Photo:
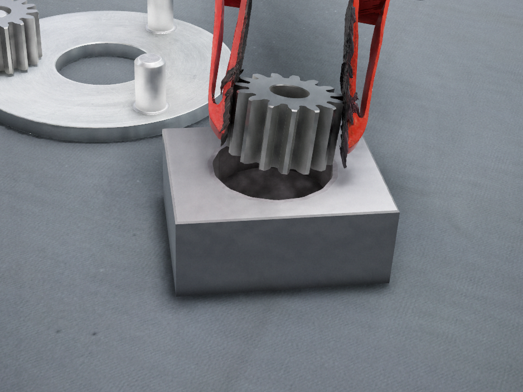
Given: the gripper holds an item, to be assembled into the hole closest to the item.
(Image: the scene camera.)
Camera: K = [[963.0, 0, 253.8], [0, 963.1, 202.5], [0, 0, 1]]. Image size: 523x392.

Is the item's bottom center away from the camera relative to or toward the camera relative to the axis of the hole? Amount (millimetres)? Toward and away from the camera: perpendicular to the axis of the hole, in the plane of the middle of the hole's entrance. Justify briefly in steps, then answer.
Bottom at [280, 152], hole at [273, 166]
Gap along the axis ≈ 4.4 mm
Pushed straight in, it lands at [279, 162]
Its miss has a component of 4.4 px away from the camera
Scale that way ≈ 1.34 px/mm
Offset = 4.4 / 1.34 = 3.3 mm
=> Away, 3.3 mm
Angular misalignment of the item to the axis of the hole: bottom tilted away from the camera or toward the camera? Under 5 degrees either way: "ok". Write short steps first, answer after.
Bottom at [280, 152]
20 mm back along its center line: [287, 104]
If it were straight, that would be at [282, 107]
The difference has a component of 3.9 px away from the camera
At about 1.24 px/mm, that's 3.9 / 1.24 = 3.1 mm
Its top leans asin(3.1 / 20) = 9° that way, so its bottom points toward the camera
=> Toward
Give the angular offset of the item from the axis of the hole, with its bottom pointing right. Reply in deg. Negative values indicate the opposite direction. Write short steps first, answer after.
Bottom at [280, 152]
20 mm back along its center line: [287, 104]
If it were straight, that would be at [282, 107]
The difference has a component of 4.4 px right
At about 2.63 px/mm, that's 4.4 / 2.63 = 1.7 mm
Its top leans asin(1.7 / 20) = 5° that way, so its bottom points left
=> -5
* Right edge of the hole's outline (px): [333, 169]
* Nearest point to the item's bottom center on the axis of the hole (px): [273, 156]
